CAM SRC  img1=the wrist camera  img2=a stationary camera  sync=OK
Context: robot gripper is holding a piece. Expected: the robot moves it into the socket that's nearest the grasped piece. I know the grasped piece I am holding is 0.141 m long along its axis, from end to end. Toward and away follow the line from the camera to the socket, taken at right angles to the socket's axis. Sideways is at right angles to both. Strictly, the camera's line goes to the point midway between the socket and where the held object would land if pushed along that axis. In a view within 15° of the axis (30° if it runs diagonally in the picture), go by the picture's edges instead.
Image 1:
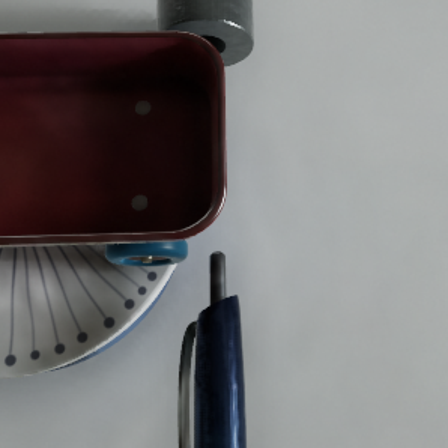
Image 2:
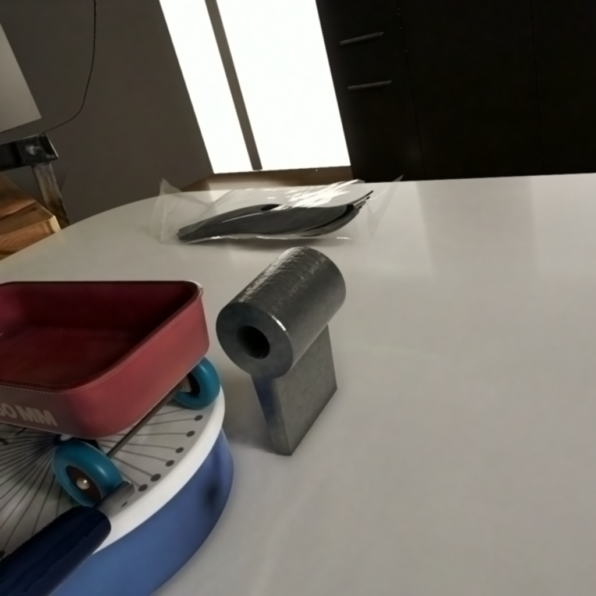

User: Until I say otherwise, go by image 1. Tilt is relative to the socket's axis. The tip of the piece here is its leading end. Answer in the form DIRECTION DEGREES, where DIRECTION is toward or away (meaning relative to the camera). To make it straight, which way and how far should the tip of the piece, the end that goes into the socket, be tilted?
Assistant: toward 8.0
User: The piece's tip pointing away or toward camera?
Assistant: away
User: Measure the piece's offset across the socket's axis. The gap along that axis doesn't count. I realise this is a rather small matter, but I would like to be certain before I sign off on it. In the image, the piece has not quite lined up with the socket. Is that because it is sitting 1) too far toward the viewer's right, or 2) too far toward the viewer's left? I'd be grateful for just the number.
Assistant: 1
